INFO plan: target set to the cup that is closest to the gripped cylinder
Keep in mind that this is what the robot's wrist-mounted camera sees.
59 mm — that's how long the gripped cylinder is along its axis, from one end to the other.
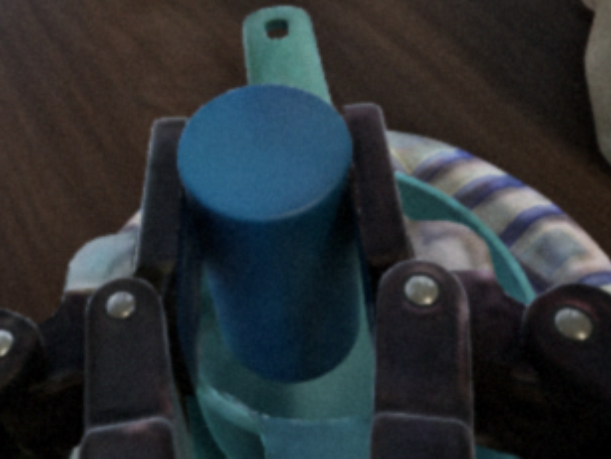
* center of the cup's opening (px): [333, 323]
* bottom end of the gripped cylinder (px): [289, 315]
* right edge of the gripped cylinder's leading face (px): [360, 311]
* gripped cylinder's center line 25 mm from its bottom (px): [280, 252]
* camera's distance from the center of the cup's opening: 21.5 cm
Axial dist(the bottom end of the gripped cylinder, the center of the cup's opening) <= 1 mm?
no
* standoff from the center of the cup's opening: 7 mm
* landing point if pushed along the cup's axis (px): [291, 332]
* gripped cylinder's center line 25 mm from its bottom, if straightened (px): [281, 251]
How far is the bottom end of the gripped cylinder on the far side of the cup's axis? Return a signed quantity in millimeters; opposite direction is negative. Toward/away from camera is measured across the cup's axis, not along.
-2
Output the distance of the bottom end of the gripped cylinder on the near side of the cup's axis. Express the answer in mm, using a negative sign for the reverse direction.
2
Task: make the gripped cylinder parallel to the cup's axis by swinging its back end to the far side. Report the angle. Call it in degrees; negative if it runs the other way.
0
